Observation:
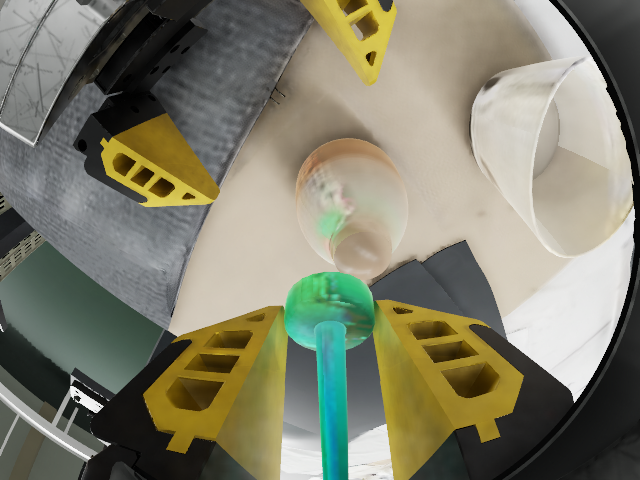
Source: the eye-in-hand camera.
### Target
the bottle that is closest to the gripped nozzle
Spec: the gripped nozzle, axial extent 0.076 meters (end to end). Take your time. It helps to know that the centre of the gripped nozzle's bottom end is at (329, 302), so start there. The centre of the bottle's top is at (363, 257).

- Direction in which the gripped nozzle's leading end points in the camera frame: [0.01, -0.57, 0.82]
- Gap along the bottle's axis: 19.4 mm
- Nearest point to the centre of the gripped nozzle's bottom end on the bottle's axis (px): (369, 288)
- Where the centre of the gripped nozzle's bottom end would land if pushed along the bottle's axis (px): (328, 271)
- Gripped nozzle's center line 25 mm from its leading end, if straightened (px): (330, 358)

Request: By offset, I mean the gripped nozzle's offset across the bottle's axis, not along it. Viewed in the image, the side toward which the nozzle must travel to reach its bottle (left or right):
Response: Right

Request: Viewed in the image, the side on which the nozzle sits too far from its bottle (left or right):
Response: Left

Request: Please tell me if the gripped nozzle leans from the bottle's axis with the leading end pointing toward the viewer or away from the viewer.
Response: Toward

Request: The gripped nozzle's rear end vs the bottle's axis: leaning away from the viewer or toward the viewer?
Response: Away

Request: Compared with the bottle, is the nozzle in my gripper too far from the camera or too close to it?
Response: It's too far from the camera.
